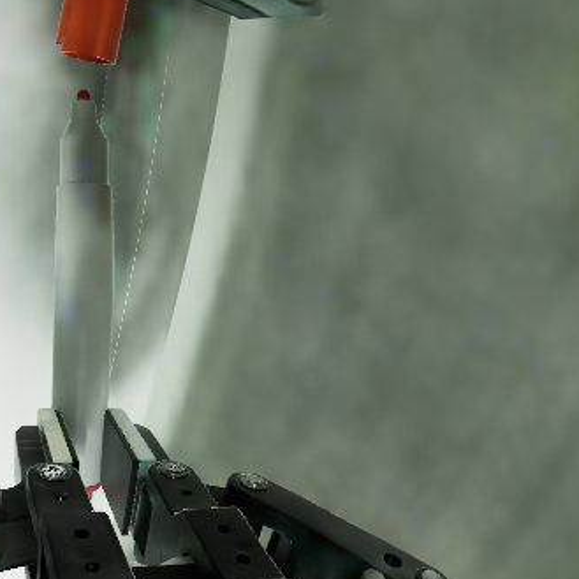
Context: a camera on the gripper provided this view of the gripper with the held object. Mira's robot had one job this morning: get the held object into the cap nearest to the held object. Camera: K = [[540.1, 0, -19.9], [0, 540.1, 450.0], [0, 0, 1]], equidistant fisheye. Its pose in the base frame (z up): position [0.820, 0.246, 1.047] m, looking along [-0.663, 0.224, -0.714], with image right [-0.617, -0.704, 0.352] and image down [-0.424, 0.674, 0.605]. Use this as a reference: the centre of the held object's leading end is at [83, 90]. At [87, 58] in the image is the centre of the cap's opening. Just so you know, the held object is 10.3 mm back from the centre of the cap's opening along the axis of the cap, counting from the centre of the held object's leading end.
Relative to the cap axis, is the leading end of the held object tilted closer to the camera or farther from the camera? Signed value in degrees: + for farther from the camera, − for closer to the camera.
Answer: 17
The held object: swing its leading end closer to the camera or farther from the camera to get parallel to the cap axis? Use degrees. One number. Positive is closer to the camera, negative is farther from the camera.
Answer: 17
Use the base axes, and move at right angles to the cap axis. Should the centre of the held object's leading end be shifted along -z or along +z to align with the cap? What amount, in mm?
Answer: 0 mm
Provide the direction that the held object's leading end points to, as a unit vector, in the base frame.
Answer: [0.61, -0.71, -0.35]
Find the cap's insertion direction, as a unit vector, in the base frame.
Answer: [0.62, -0.78, -0.01]
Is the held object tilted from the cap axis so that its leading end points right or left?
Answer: left
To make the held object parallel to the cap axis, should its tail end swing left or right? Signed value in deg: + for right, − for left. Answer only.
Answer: -12
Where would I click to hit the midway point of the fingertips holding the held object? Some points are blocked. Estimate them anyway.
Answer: [75, 438]
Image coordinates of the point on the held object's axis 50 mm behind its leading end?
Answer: [84, 254]
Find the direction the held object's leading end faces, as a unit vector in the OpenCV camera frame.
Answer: [0.00, -0.95, -0.31]
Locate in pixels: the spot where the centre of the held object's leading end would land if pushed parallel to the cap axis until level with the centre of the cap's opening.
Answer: [89, 58]
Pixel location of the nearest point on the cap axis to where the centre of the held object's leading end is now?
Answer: [81, 90]
